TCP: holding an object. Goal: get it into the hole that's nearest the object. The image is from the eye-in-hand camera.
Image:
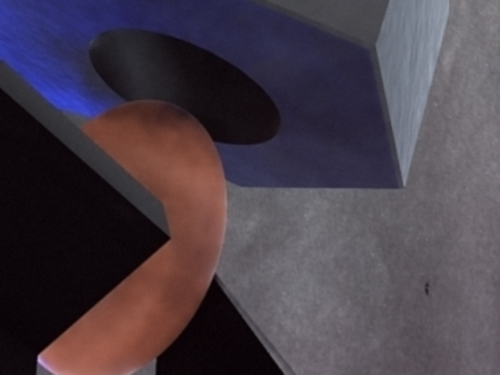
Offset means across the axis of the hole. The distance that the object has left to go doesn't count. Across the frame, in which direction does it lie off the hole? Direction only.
right

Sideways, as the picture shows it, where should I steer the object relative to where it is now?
Further left

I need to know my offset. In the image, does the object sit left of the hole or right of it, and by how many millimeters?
Right of it, 0.9 mm

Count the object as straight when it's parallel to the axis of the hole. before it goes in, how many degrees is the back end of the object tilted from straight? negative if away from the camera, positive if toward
-4°

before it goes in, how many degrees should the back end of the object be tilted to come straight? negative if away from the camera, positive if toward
+4°
